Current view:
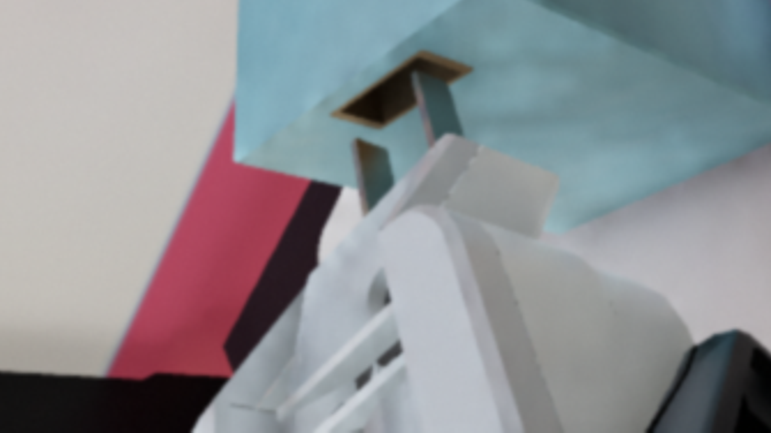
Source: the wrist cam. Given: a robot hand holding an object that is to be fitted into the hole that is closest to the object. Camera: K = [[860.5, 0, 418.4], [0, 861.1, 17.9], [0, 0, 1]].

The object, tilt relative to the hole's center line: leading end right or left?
Left
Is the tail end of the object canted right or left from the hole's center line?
Right
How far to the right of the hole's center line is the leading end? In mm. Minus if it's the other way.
-0.4
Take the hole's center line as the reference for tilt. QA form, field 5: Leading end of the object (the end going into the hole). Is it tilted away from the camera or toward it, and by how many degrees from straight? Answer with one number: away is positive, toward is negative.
17°
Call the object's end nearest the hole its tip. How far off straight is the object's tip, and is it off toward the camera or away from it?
17°, away from the camera
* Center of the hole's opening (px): (399, 92)
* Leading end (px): (398, 113)
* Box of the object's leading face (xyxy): [349, 68, 448, 154]
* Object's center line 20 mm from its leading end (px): (430, 249)
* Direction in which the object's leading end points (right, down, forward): [-0.18, -0.63, 0.76]
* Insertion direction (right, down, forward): [-0.09, -0.83, 0.55]
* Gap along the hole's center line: 4.1 mm
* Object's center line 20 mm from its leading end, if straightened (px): (412, 277)
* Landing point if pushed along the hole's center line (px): (395, 83)
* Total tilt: 18°
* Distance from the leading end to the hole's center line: 2.4 mm
